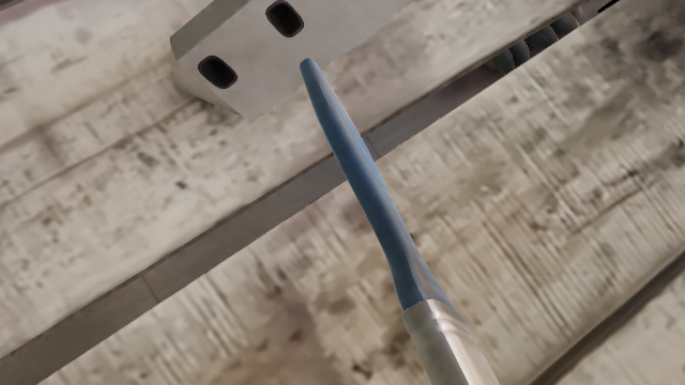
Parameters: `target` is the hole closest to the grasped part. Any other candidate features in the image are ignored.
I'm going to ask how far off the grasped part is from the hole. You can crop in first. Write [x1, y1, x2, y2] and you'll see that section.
[190, 0, 380, 190]
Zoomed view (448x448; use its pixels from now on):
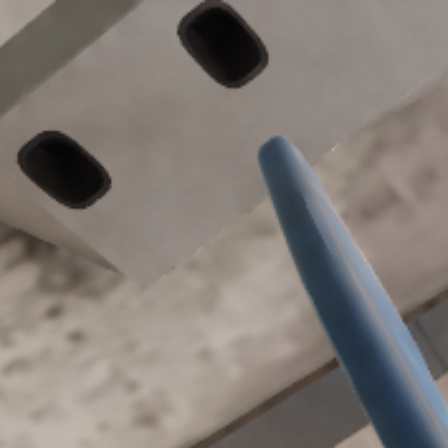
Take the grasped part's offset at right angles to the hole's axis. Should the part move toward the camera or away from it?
toward
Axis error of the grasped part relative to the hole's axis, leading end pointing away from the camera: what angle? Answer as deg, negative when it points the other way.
-3
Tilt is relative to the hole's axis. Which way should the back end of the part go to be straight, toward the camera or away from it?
Toward the camera, by 3°.
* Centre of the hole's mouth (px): [223, 45]
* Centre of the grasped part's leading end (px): [272, 143]
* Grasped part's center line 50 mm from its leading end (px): [393, 384]
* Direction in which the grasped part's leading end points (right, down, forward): [-0.34, -0.75, 0.57]
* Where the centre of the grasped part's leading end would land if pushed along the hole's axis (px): [228, 52]
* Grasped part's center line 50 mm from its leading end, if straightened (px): [383, 372]
